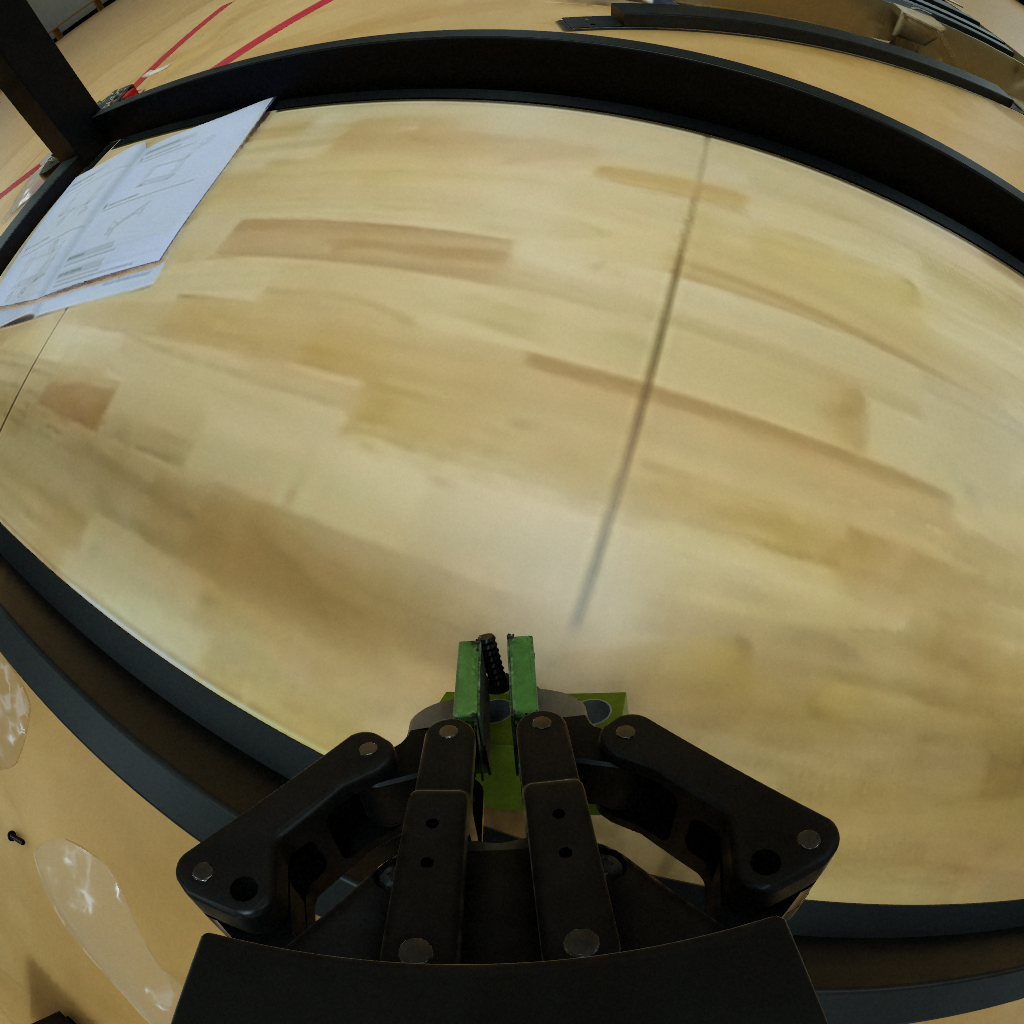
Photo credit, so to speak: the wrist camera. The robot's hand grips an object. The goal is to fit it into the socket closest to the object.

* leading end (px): (500, 690)
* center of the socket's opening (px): (494, 710)
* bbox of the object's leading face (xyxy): [486, 683, 514, 697]
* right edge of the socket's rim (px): (512, 706)
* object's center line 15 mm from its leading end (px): (489, 649)
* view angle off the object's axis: 62.4°
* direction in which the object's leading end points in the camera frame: [0.23, 0.96, 0.15]
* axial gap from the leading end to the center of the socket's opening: 11.4 mm
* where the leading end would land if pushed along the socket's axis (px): (507, 717)
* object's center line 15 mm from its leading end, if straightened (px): (490, 651)

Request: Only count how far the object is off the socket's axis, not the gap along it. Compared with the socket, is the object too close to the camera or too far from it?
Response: Too close

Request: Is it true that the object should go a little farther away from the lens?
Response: Yes

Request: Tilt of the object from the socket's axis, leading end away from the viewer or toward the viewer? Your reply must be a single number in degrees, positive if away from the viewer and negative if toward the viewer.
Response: -6.4

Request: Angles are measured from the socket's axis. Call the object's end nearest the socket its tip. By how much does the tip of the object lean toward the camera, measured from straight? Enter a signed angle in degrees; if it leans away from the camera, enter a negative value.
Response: 6.4°

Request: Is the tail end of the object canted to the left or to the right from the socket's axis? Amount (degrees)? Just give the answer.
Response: left, 0.7°
